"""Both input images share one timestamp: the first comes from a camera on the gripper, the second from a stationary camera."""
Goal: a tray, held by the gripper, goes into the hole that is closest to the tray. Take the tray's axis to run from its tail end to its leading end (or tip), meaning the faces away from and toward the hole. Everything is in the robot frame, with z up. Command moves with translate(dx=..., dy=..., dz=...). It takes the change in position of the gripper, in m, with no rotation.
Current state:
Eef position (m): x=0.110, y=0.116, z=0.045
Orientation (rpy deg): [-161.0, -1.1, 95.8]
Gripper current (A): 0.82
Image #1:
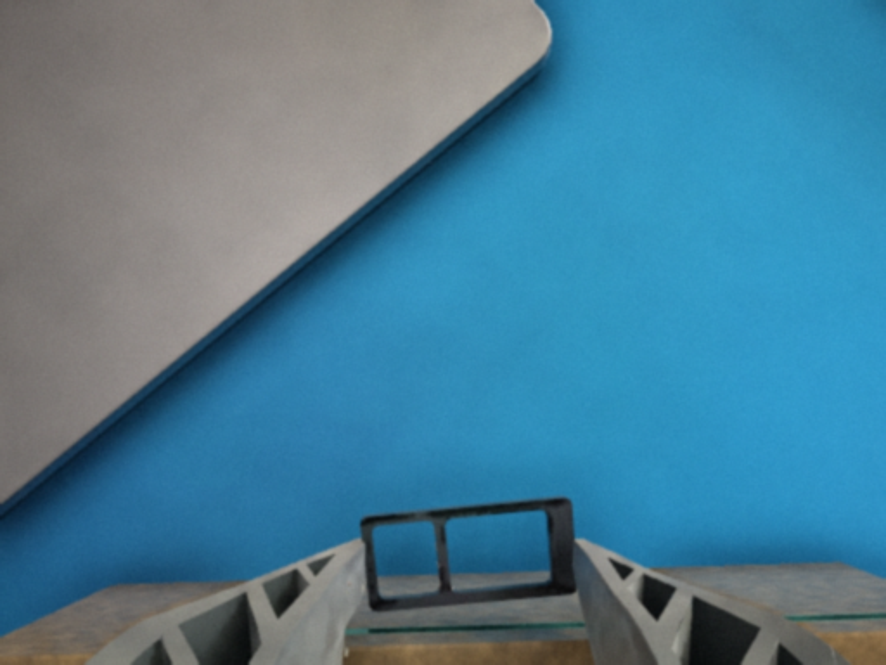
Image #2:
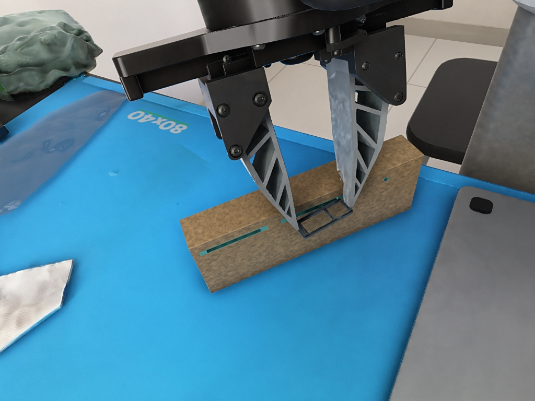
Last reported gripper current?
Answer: 0.82 A
